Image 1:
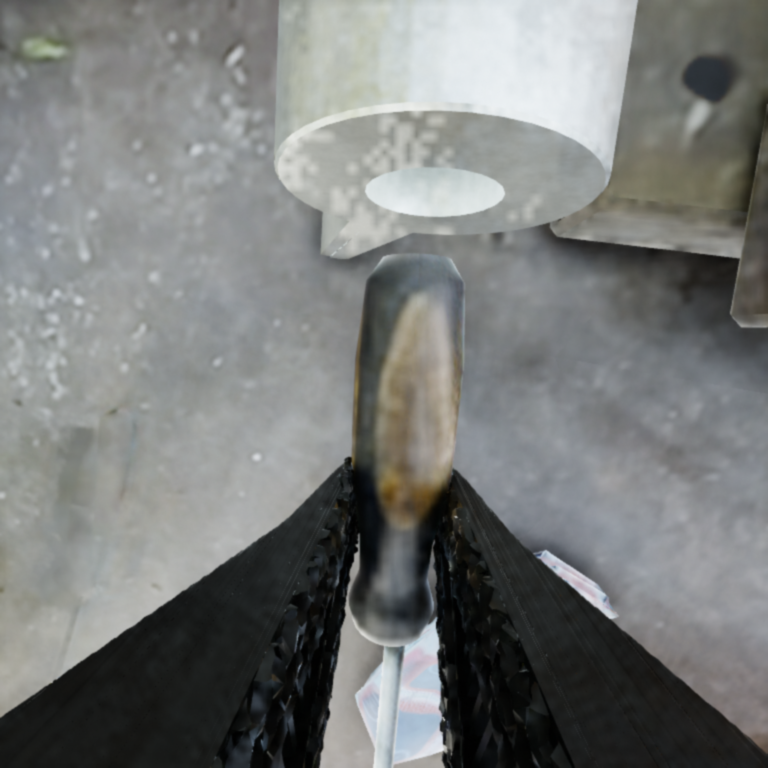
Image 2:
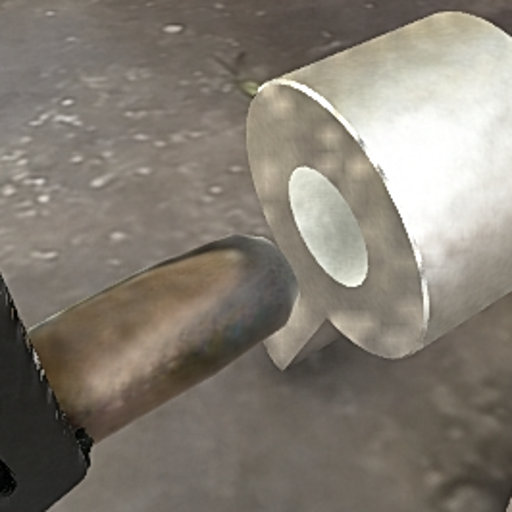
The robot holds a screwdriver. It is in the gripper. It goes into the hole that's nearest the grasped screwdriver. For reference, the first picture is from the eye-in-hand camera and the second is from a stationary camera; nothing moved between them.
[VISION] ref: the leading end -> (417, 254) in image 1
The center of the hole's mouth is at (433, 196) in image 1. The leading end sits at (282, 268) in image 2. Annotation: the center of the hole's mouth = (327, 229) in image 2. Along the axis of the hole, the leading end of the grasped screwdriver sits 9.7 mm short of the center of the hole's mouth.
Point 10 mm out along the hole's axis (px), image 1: (428, 250)
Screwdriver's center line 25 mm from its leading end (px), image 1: (408, 371)
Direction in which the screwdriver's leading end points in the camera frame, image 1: [0.07, -0.99, -0.15]
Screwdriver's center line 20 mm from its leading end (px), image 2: (193, 316)
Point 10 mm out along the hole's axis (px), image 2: (284, 251)
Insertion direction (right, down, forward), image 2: [0.78, -0.47, 0.41]
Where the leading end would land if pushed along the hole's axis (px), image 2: (322, 246)
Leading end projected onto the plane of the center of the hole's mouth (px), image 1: (421, 206)

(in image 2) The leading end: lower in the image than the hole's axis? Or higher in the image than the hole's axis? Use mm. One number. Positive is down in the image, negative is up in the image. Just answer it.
3

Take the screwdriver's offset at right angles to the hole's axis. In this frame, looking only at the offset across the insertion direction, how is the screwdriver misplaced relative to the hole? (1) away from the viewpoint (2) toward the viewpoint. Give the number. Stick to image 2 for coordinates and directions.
1

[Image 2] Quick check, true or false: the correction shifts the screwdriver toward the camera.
True

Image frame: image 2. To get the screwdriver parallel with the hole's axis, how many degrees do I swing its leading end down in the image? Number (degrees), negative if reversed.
0
